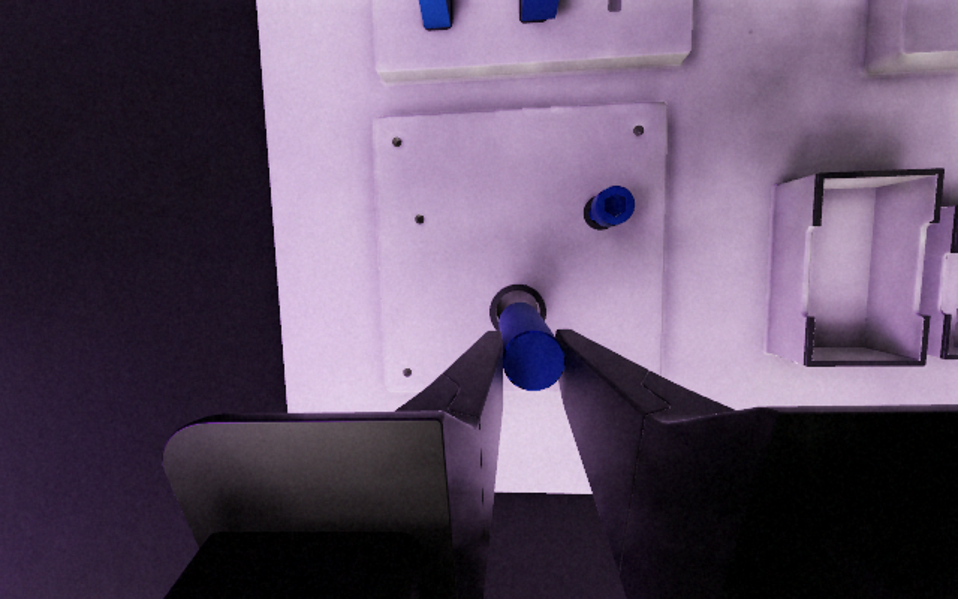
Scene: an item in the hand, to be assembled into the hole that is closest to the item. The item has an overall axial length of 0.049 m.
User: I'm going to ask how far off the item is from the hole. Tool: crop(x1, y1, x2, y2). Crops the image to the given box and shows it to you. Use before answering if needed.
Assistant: crop(440, 250, 590, 400)
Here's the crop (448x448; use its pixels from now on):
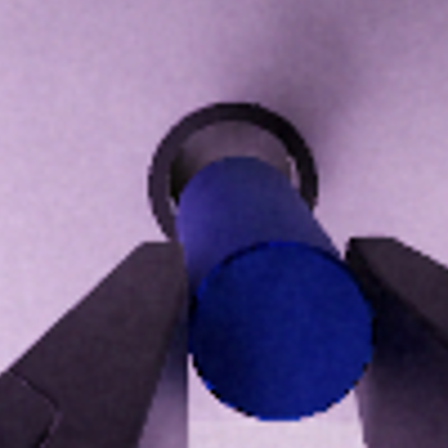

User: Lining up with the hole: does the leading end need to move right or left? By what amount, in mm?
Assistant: left, 1 mm

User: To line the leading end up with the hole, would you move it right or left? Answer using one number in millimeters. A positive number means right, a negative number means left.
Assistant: -1

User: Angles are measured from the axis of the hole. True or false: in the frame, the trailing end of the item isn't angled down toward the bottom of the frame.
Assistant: False

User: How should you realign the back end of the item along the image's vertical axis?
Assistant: Tilt it up

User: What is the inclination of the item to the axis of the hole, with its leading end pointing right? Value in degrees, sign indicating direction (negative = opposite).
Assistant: -2

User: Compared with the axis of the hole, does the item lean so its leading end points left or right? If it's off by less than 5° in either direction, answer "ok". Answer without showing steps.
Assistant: ok

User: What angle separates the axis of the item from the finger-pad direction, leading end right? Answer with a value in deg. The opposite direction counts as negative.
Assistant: 0

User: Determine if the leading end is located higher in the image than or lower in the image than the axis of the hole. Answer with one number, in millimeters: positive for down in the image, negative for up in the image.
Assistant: 4

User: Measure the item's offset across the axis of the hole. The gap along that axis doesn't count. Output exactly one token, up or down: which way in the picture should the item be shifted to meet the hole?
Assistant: up

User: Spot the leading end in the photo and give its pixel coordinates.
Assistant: (238, 216)

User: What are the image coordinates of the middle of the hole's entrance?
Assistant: (232, 186)

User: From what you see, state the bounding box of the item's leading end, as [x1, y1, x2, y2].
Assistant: [176, 155, 301, 277]

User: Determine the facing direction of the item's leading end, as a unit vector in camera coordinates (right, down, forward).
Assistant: [0.04, -0.14, 0.99]

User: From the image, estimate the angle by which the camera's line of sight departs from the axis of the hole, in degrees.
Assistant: 8°

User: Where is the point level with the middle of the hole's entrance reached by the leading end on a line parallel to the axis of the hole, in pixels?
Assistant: (238, 213)
